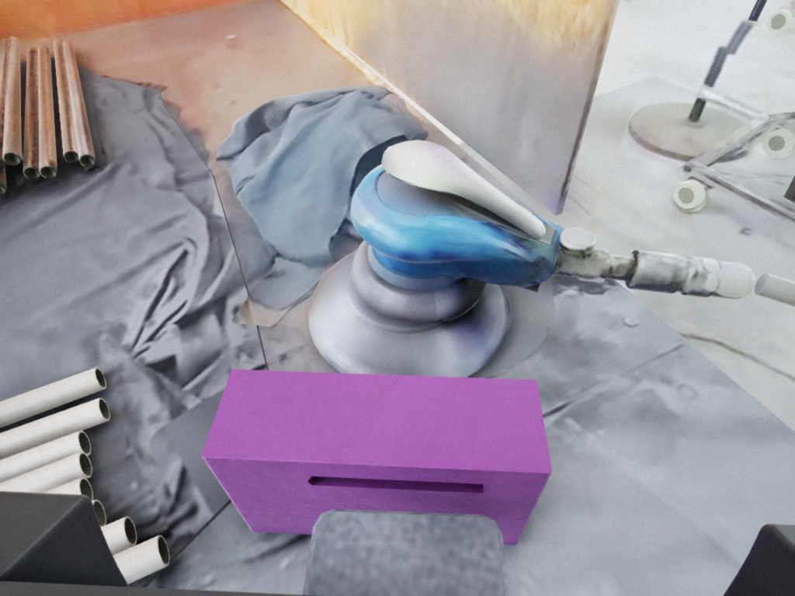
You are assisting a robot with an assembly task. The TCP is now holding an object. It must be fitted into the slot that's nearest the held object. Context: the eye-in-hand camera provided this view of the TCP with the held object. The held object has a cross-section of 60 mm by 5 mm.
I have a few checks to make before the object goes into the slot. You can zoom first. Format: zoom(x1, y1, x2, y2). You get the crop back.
zoom(240, 256, 580, 596)
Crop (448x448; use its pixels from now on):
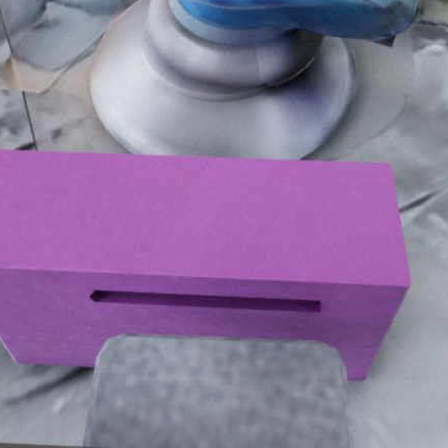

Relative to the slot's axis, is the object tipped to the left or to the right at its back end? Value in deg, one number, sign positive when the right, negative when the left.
+1

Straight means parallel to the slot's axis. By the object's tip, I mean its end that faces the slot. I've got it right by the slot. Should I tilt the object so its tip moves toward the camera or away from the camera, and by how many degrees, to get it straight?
Tip toward the camera, 2°

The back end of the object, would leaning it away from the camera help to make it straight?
Yes

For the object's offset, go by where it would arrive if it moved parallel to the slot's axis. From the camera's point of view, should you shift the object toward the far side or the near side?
The far side

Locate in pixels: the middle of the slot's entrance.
[206, 301]

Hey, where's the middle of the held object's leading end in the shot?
[220, 336]

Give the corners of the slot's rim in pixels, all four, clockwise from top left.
[86, 289], [327, 300], [323, 312], [90, 301]

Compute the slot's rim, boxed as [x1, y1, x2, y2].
[86, 289, 327, 312]

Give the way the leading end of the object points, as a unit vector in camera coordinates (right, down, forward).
[0.04, -0.70, 0.71]

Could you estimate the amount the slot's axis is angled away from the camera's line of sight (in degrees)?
67 deg

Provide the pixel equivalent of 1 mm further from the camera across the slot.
1.6

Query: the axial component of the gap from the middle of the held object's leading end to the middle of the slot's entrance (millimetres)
10.2 mm

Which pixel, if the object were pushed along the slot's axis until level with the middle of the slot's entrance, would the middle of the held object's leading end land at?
[222, 296]

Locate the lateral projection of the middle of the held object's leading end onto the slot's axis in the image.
[204, 341]

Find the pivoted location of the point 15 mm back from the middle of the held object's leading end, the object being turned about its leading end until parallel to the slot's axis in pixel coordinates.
[218, 403]
